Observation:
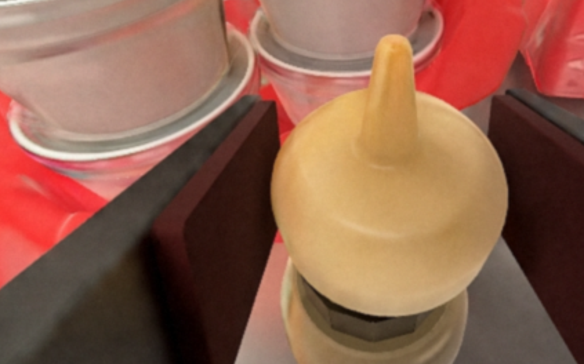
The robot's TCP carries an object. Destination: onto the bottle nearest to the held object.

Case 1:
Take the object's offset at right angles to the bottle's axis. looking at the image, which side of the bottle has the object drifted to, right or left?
right
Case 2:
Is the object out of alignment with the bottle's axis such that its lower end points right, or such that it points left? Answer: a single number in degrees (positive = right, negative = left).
0
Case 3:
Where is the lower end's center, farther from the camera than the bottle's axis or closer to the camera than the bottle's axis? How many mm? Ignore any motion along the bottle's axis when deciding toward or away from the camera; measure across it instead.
closer, 0.4 mm
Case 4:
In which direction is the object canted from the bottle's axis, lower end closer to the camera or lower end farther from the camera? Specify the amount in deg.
farther, 4 degrees
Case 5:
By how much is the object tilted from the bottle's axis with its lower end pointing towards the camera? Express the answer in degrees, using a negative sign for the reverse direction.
-4
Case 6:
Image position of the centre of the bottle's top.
x=373, y=238
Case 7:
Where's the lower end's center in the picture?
x=384, y=207
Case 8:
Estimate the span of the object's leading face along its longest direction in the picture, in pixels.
210 px
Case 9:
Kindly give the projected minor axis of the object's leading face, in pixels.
187 px
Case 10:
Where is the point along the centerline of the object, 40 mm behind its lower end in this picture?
x=394, y=47
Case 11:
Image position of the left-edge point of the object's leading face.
x=283, y=203
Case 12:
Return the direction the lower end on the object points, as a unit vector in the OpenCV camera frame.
[0.04, 0.65, 0.75]
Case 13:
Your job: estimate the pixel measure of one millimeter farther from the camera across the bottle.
3.9
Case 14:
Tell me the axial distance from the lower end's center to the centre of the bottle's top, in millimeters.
14.0 mm
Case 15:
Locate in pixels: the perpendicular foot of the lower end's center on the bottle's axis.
x=373, y=205
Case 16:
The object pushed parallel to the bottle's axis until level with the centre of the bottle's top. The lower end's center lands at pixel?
x=383, y=240
